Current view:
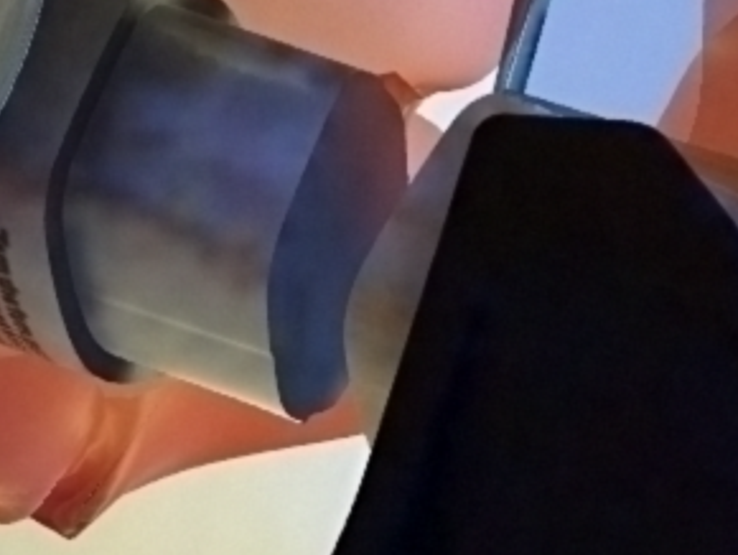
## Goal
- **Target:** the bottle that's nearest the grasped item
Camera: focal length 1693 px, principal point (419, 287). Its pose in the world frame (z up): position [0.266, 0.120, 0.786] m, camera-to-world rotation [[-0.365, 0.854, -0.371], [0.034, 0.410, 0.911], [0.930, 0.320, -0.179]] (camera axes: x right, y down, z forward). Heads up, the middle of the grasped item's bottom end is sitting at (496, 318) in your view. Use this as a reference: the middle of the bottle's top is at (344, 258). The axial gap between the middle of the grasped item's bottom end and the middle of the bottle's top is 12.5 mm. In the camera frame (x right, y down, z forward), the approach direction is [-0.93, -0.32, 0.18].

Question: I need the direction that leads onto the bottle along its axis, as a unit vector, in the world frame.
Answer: [0.00, 0.00, -1.00]
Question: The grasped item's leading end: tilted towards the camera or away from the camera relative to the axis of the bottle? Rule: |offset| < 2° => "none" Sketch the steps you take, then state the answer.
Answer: If it were straight, the grasped item would be seen about 82° from end-on
It's seen about 66° from end-on
Its rear end leans 82 - 66 = 16° towards the camera, so its leading end points away from the camera
Answer: away
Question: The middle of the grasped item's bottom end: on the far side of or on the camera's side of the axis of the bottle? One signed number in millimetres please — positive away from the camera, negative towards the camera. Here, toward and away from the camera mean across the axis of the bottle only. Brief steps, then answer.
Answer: Leading end at (496, 318), bottle at (344, 258)
Gap along the axis ≈ 12.5 mm
Pushed straight on, it lands at (347, 267)
Its miss has a component of 5.8 px away from the camera
Scale that way ≈ 2.87 px/mm
Offset = 5.8 / 2.87 = 2.0 mm
Answer: 2.0
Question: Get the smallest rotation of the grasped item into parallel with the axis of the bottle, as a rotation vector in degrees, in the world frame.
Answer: [-13, -12, 0]
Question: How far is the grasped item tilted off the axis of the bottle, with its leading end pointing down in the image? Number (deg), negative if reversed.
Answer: -6
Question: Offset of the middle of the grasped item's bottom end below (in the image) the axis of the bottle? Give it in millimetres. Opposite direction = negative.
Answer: 0.6
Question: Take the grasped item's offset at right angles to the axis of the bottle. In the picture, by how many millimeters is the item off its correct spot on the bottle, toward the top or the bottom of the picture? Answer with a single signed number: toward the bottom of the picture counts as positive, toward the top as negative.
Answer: +0.6 mm
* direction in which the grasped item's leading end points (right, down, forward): [-0.80, -0.39, 0.46]
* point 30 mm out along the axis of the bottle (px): (717, 386)
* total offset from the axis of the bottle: 2.1 mm
